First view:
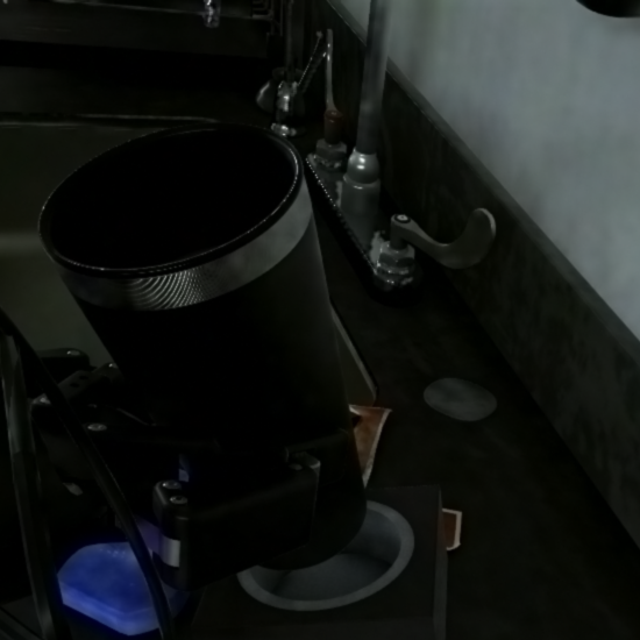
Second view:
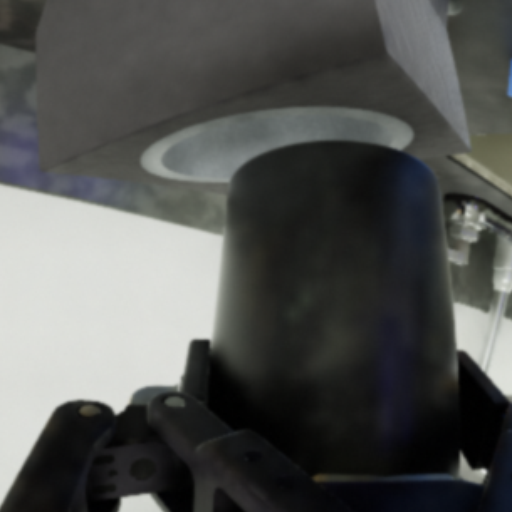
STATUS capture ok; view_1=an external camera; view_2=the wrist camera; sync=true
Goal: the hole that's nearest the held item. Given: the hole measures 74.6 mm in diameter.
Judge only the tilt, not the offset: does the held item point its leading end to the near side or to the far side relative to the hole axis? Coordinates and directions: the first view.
far side

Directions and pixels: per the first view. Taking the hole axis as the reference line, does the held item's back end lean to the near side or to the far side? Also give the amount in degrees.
14° to the near side

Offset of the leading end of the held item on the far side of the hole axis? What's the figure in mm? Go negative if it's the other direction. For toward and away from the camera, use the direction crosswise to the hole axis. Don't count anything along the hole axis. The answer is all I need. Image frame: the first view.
15.7

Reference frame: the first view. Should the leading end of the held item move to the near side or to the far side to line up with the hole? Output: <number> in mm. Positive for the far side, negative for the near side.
-15.7

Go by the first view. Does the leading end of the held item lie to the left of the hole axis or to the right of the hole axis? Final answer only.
left

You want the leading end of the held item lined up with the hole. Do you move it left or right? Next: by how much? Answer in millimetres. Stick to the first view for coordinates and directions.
8.5 mm right

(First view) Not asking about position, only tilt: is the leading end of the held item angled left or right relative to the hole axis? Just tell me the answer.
right

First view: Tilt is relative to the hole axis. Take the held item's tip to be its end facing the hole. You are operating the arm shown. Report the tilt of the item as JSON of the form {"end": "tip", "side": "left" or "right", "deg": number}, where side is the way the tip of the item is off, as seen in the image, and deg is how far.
{"end": "tip", "side": "right", "deg": 5}

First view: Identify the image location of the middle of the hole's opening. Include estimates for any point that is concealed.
[325, 549]

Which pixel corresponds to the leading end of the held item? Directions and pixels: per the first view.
[298, 516]

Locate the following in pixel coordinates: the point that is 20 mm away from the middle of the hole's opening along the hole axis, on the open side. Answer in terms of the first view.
[317, 516]

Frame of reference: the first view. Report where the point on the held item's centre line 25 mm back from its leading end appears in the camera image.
[285, 482]

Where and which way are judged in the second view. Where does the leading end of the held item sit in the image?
[333, 185]

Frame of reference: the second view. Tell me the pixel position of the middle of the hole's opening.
[277, 152]

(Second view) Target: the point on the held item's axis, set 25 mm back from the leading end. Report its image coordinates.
[334, 258]

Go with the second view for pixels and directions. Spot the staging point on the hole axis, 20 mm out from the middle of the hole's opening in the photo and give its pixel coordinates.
[284, 213]

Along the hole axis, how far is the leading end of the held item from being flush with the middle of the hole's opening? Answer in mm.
11.8 mm

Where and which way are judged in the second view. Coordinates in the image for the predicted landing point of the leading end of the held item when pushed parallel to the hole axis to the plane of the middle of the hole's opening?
[329, 151]

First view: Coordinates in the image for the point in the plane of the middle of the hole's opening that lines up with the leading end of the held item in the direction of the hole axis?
[303, 535]
